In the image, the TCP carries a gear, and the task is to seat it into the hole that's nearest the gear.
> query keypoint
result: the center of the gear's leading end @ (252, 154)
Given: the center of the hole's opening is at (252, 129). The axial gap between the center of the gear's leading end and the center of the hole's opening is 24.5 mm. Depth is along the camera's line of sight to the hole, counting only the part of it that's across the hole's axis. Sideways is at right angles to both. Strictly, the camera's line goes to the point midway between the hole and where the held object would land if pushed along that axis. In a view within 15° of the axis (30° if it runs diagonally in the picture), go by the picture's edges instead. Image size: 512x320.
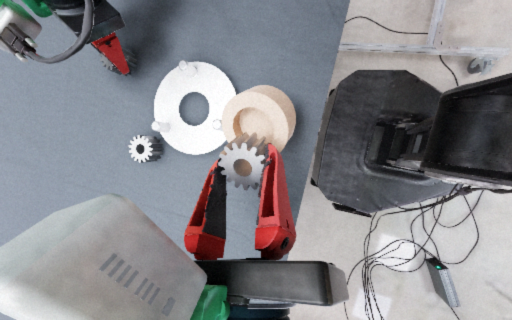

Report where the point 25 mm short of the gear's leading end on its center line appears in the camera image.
(242, 167)
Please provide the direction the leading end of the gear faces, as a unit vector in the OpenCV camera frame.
[0.30, -0.42, 0.86]
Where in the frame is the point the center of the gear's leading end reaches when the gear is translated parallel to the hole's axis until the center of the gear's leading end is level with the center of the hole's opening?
(262, 143)
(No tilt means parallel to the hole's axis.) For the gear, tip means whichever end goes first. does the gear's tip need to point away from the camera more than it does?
no
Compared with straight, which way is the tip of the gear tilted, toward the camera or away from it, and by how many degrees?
Away from the camera, 6.8°
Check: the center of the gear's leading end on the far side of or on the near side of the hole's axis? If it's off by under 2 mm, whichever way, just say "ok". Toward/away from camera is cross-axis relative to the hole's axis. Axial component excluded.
far side
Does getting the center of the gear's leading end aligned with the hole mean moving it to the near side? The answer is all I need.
yes
